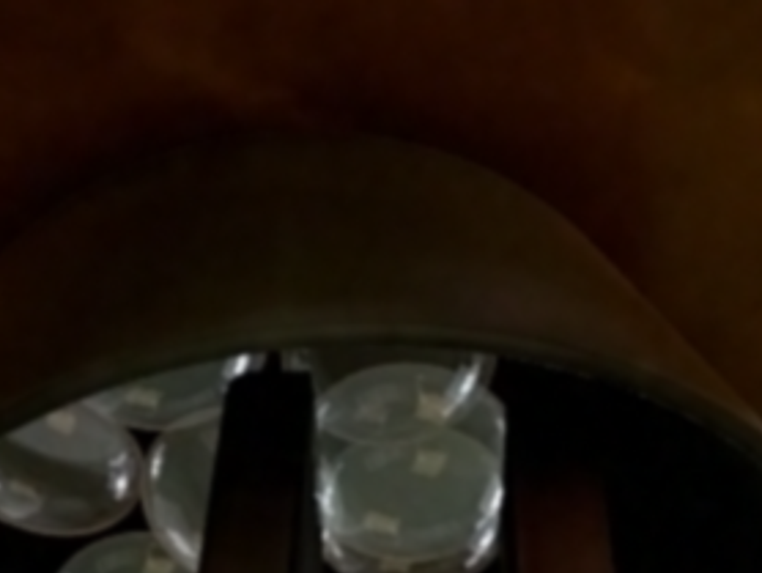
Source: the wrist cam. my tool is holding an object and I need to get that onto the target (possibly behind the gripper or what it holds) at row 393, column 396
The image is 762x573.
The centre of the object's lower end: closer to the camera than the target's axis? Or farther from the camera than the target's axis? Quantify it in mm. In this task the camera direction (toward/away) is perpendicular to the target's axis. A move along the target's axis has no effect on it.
farther, 0.5 mm
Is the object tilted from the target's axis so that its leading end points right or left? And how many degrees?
right, 8°
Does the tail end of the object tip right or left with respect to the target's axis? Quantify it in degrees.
left, 8°
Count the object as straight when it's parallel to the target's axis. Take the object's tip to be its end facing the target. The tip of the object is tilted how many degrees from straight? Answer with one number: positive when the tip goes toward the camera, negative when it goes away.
-2°
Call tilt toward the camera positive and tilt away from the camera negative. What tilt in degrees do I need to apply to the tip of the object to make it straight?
+2°
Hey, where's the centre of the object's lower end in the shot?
[408, 437]
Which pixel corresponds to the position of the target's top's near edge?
[387, 341]
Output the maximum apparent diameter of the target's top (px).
132 px
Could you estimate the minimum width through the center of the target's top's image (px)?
101 px
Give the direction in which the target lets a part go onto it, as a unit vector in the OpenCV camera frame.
[-0.05, -0.59, 0.81]
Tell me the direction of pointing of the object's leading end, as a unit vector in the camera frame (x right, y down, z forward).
[0.09, -0.58, 0.81]
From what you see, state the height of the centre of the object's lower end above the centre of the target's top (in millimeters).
5.3 mm
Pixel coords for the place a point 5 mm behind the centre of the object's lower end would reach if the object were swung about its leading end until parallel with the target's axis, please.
[416, 476]
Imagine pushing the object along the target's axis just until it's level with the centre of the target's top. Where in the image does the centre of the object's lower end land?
[401, 397]
